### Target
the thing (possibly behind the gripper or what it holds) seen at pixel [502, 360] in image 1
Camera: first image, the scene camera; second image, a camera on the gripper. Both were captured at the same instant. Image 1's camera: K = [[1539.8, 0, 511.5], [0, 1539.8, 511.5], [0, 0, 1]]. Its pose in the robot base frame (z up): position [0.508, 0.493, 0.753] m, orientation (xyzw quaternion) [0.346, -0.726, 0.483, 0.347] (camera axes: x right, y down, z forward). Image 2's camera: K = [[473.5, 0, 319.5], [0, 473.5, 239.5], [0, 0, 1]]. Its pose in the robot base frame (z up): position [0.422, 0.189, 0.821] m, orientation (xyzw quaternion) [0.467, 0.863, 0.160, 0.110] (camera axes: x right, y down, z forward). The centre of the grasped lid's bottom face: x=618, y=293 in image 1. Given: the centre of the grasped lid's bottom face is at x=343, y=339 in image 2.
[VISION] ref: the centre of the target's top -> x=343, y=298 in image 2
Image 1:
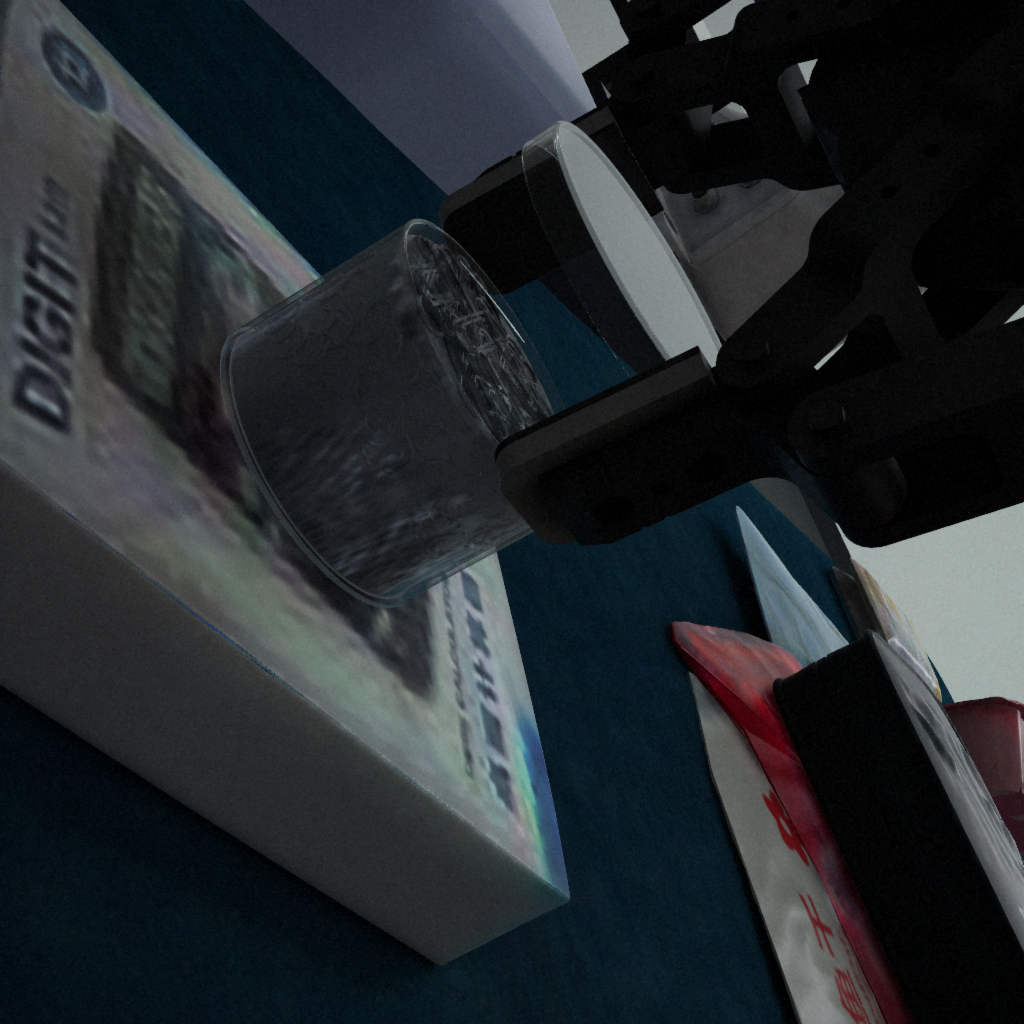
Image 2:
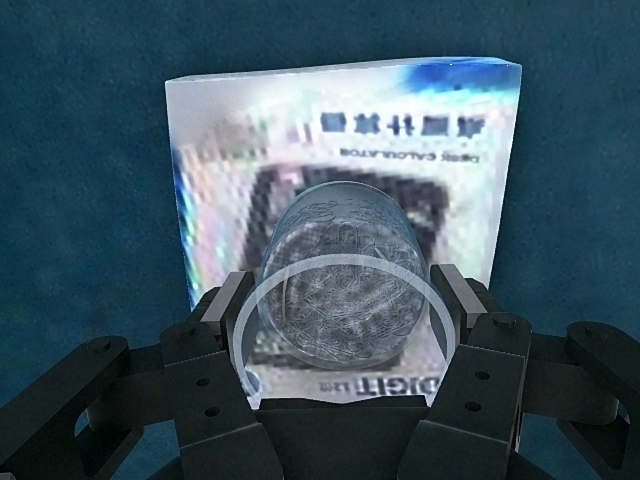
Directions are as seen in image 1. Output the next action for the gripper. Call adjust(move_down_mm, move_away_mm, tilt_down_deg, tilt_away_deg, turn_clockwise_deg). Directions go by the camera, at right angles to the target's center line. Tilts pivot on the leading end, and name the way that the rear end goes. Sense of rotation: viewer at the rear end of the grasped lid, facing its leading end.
adjust(-0.1, -0.3, 1, 1, 0)
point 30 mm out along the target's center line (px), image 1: x=650, y=274
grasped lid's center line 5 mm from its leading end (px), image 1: x=643, y=278
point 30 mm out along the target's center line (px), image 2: x=343, y=354
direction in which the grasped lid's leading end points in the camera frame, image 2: [0.03, -0.41, 0.91]
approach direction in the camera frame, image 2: [0.04, -0.38, 0.92]
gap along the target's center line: 23.7 mm
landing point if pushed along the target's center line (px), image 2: x=342, y=298
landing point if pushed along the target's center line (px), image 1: x=502, y=361
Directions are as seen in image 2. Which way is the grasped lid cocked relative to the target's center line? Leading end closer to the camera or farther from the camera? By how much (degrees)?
2° closer
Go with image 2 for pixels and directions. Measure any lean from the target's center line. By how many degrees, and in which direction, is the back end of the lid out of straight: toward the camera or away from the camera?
2°, away from the camera
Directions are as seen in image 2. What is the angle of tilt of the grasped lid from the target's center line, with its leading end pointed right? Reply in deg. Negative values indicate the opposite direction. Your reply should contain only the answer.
0
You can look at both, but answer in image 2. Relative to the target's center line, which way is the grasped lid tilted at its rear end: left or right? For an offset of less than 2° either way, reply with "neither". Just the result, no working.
neither
